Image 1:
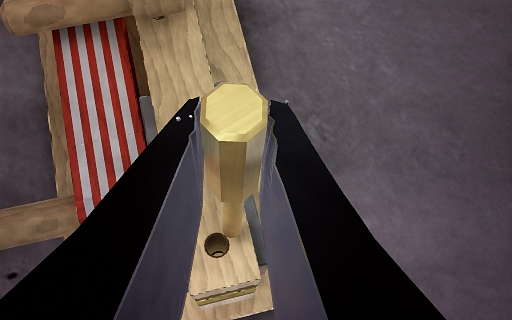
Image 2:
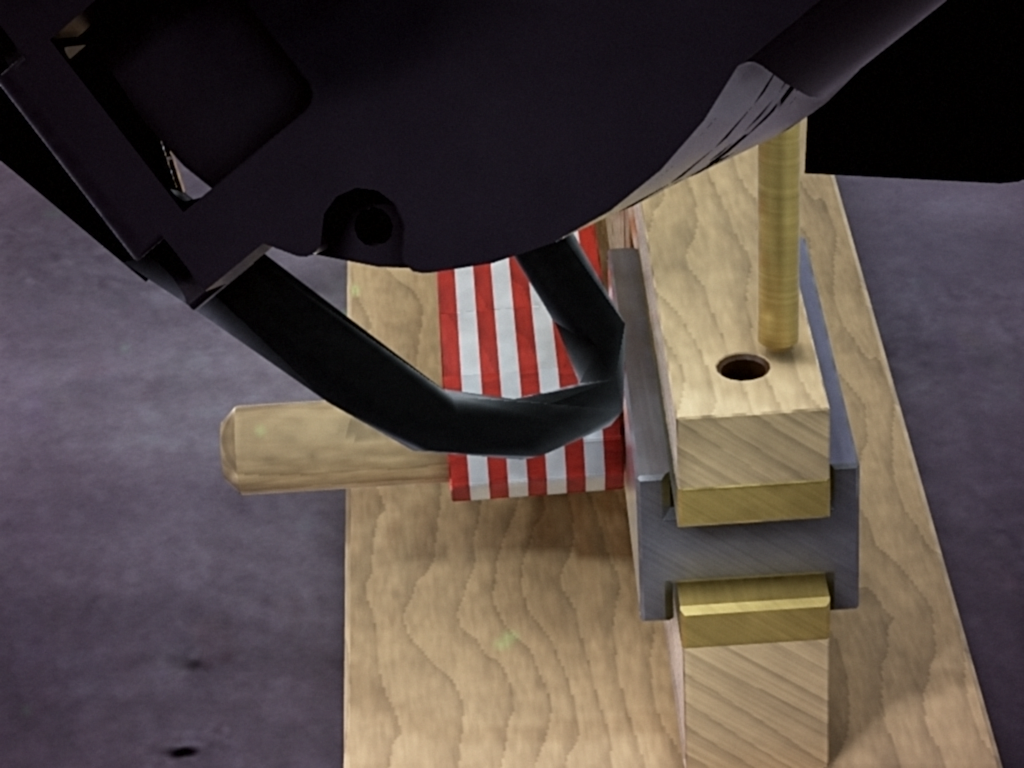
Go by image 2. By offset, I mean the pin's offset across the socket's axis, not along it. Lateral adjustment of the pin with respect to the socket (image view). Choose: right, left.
Left
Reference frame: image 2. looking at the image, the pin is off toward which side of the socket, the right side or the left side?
the right side
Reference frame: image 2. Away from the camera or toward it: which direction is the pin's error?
Away from the camera.
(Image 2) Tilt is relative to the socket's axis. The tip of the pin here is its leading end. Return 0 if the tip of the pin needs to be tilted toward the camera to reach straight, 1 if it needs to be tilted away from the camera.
1
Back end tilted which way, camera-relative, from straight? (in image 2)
Away from the camera.
